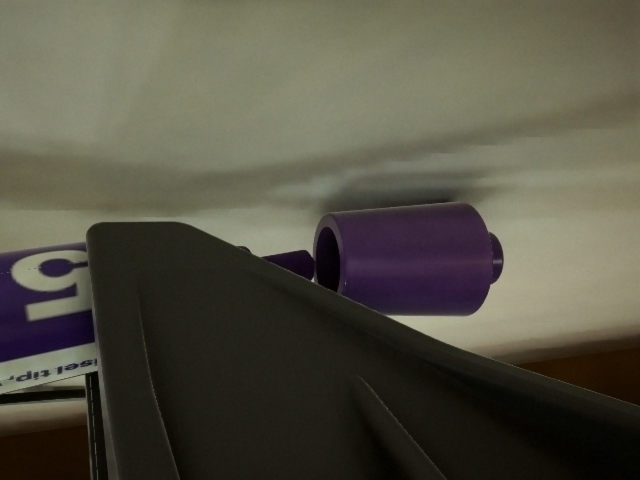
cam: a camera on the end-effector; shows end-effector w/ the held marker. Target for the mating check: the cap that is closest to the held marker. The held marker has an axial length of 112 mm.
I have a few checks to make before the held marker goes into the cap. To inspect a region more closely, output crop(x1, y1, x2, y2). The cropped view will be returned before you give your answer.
crop(250, 180, 410, 340)
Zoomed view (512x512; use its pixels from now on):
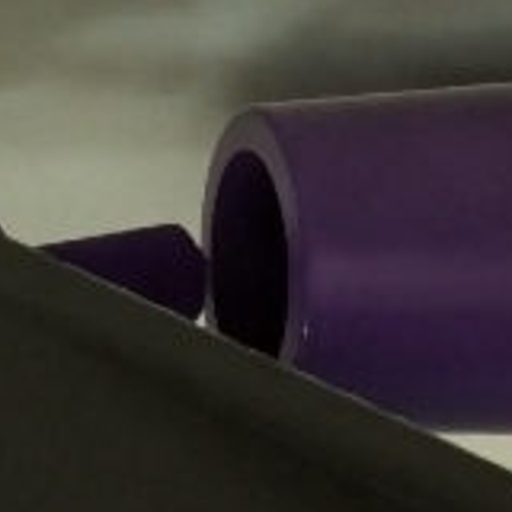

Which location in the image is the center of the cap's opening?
(247, 268)

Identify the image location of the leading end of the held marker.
(214, 267)

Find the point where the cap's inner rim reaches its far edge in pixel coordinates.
(209, 269)

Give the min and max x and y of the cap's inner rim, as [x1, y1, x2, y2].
[209, 149, 289, 388]

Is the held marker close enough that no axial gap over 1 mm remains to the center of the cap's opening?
yes

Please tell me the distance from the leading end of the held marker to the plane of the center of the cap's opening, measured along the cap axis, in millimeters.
0.6

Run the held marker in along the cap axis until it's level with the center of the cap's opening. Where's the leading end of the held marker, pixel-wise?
(226, 267)

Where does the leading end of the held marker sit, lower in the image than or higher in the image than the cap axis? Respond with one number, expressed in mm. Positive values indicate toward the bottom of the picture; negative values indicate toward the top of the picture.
-0.1

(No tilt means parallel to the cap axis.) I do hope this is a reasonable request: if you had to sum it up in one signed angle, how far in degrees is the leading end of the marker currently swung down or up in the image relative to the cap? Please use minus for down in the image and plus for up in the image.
+7.3°

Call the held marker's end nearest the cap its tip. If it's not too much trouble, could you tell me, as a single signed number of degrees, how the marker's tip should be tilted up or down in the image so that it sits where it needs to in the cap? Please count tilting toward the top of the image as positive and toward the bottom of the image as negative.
-7.3°

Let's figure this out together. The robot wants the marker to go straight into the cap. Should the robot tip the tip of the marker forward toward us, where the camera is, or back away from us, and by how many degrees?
Forward toward us, 12.6 degrees.

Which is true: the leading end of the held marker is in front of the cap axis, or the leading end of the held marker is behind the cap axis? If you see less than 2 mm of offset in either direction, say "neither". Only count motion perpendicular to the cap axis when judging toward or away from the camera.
behind

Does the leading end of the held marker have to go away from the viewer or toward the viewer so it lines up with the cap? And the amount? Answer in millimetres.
3.0 mm toward
